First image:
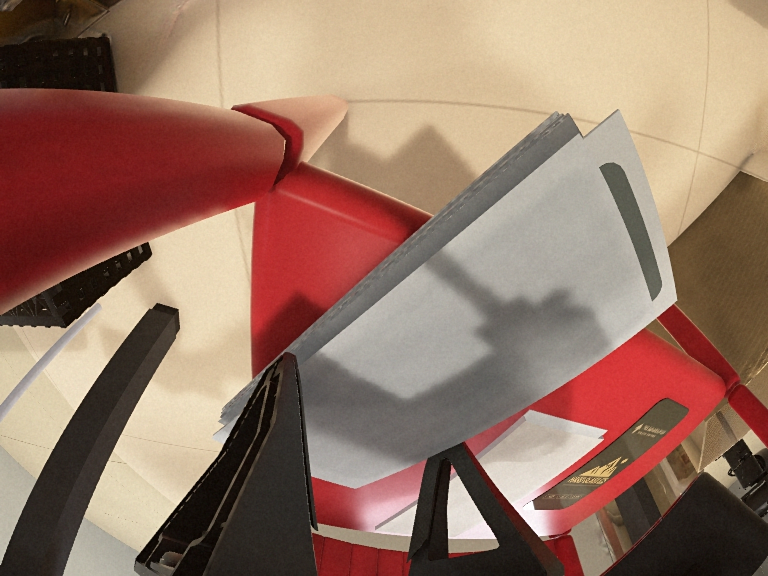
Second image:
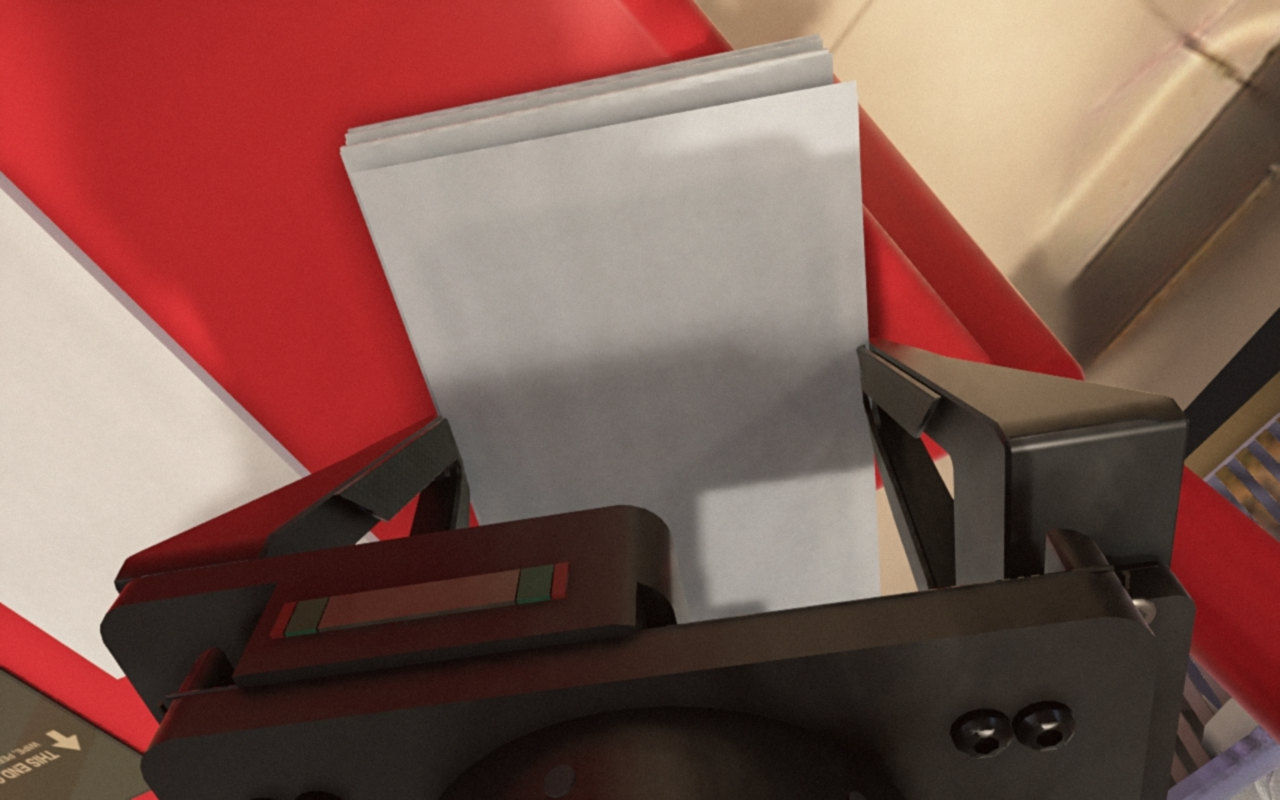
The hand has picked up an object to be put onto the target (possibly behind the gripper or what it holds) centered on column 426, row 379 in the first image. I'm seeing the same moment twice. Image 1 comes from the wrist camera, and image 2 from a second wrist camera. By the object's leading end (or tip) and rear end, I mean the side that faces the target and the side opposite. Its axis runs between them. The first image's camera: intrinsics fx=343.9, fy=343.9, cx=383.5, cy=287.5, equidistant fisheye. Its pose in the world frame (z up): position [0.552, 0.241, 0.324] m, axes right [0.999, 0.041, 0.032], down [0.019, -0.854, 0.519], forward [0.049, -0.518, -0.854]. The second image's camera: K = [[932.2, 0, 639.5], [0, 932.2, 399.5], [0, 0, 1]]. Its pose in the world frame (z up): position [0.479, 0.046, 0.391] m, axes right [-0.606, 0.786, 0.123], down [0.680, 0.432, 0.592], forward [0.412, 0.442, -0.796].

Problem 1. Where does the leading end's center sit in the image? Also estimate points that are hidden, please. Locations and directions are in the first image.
(439, 387)
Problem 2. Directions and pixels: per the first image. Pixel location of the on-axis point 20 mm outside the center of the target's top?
(433, 423)
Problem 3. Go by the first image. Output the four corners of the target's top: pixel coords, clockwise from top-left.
(216, 422), (563, 120), (651, 302), (353, 489)
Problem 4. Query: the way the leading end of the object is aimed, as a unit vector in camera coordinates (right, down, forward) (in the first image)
[-0.07, -0.61, 0.79]
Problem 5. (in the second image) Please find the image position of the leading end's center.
(678, 527)
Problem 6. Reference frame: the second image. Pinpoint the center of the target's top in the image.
(661, 482)
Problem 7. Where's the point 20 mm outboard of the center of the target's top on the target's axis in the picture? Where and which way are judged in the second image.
(675, 547)
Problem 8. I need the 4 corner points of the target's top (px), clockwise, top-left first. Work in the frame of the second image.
(336, 152), (836, 51), (854, 679), (557, 739)
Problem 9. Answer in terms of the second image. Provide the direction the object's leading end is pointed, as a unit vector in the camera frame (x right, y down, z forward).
[-0.01, -0.57, 0.82]
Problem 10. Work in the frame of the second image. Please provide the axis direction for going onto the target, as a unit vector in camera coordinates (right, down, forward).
[-0.12, -0.59, 0.80]
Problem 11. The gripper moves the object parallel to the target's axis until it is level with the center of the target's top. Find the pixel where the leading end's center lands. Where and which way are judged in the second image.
(672, 500)
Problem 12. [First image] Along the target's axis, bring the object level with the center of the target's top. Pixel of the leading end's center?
(435, 369)
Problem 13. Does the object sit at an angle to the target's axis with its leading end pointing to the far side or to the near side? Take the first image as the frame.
near side
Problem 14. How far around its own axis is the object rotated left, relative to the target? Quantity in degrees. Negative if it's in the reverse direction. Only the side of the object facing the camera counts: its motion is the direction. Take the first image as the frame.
0
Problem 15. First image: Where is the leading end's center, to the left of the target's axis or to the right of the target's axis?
right
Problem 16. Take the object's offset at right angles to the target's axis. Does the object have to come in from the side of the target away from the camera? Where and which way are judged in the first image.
No
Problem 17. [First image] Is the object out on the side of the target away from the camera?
No
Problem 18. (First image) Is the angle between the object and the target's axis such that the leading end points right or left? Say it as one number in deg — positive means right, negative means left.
-1
